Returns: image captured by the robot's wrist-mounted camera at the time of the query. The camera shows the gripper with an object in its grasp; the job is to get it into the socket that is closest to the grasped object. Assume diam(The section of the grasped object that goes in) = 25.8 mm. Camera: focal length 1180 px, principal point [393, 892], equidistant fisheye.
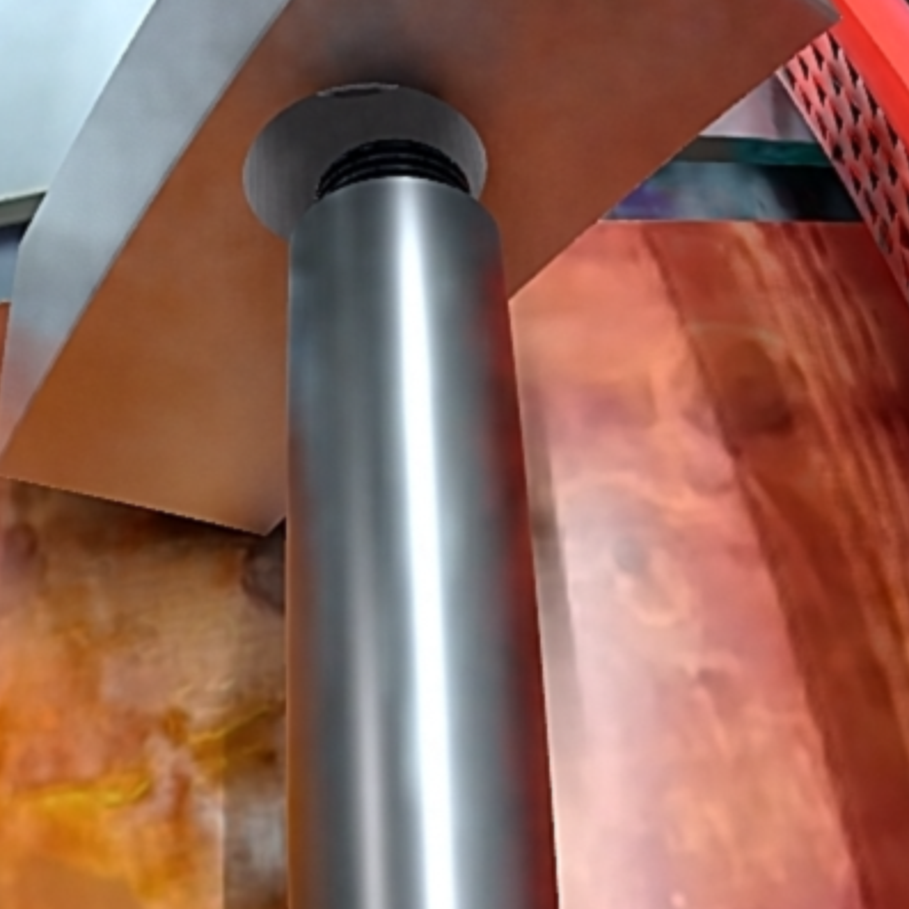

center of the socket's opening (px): [365, 176]
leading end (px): [392, 185]
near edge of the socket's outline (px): [353, 84]
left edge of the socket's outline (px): [244, 191]
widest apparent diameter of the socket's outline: 244 px
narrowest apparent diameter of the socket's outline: 173 px
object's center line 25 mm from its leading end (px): [399, 331]
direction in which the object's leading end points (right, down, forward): [-0.03, -0.98, 0.20]
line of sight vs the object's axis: 44°
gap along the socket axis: 2 mm
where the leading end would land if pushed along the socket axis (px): [391, 175]
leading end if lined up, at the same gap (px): [366, 186]
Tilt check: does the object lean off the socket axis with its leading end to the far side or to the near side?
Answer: near side
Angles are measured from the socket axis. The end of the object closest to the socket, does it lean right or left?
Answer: It leans right.
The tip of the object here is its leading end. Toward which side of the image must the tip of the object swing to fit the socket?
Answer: Left
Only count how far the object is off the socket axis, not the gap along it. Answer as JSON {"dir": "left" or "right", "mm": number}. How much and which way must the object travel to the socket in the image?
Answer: {"dir": "left", "mm": 3}
